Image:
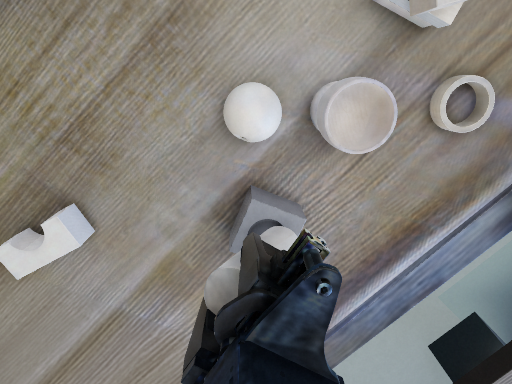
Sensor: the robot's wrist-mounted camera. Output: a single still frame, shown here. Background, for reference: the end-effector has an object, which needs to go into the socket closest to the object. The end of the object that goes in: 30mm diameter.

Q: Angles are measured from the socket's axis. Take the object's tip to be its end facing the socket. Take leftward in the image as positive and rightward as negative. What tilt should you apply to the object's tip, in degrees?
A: 17.5°
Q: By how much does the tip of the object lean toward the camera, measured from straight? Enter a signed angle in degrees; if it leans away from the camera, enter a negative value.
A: -16.0°
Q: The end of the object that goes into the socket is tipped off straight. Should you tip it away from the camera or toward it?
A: toward
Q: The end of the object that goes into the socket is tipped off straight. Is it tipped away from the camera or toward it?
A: away
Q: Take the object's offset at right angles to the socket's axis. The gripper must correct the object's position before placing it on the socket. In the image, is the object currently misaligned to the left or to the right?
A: To the right
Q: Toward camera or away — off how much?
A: 2.1 mm toward the camera.
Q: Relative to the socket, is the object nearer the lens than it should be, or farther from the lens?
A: Nearer
